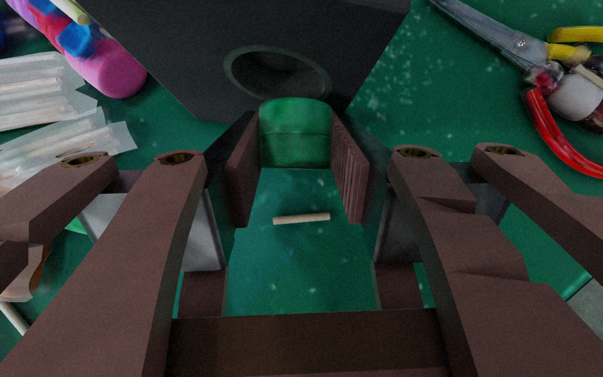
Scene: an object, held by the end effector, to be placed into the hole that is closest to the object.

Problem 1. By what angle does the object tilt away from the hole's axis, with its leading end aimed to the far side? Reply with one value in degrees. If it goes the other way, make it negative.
-8

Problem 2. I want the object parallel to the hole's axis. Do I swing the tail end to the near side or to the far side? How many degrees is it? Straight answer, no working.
near side, 8 degrees

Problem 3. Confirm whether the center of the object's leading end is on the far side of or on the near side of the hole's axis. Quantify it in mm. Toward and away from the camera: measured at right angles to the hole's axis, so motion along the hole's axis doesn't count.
far side, 6 mm

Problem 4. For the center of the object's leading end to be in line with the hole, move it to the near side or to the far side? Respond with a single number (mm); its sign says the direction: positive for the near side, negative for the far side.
6

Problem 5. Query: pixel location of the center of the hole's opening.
(278, 82)

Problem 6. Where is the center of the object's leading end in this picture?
(295, 107)

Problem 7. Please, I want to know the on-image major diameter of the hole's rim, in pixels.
96 px

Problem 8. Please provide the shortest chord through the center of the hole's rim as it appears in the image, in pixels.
48 px

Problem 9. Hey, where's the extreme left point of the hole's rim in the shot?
(231, 71)

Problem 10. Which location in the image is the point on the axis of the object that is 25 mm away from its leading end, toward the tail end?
(294, 165)

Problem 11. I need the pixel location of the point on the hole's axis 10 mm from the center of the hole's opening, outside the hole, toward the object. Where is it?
(274, 105)

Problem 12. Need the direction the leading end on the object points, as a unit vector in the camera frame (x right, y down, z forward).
[0.02, -1.00, -0.07]

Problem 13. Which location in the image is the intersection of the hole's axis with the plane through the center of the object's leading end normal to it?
(276, 96)

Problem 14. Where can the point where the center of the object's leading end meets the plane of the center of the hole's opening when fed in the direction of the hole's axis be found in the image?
(298, 93)

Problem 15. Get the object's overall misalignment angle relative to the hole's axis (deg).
11 degrees
